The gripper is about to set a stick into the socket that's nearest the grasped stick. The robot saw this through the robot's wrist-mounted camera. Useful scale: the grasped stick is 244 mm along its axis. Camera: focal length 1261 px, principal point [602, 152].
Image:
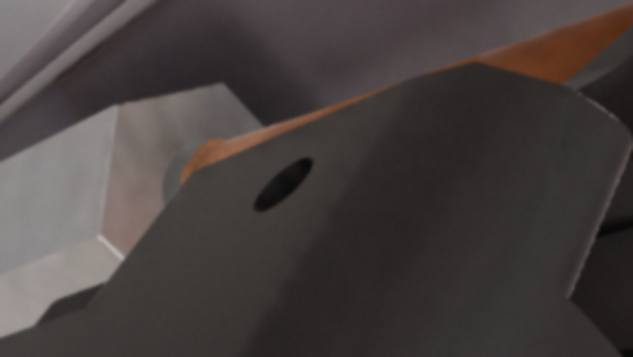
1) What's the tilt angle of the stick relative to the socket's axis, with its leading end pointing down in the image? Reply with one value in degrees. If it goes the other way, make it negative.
-3

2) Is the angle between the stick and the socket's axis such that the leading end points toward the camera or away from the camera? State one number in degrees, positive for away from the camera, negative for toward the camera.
7

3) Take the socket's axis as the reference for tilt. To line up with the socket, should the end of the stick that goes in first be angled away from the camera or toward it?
toward

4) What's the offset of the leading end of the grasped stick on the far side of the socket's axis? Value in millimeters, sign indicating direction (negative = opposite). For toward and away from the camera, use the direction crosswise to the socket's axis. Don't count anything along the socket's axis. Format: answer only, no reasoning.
0
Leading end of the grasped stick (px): [225, 196]
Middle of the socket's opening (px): [211, 200]
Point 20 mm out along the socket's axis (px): [284, 171]
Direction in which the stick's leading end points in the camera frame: [-0.73, 0.18, 0.66]
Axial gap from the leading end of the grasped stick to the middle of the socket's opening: 3 mm
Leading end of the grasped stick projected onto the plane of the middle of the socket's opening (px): [213, 201]
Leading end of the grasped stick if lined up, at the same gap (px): [223, 195]
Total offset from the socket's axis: 0 mm
